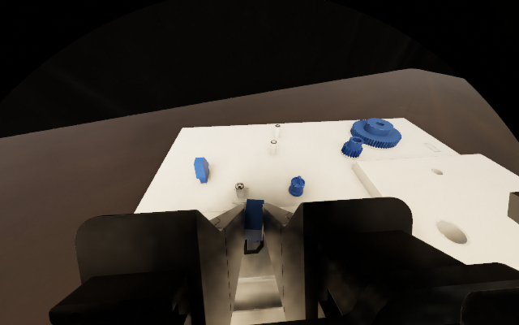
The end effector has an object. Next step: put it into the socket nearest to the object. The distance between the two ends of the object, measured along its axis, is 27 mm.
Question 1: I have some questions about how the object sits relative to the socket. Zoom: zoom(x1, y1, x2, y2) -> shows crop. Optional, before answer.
zoom(200, 190, 300, 290)
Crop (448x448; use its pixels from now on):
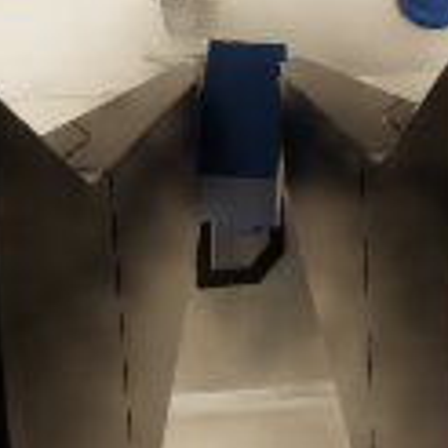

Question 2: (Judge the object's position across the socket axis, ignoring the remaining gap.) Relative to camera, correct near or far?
Near
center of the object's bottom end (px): [248, 184]
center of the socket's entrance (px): [239, 209]
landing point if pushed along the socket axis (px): [249, 198]
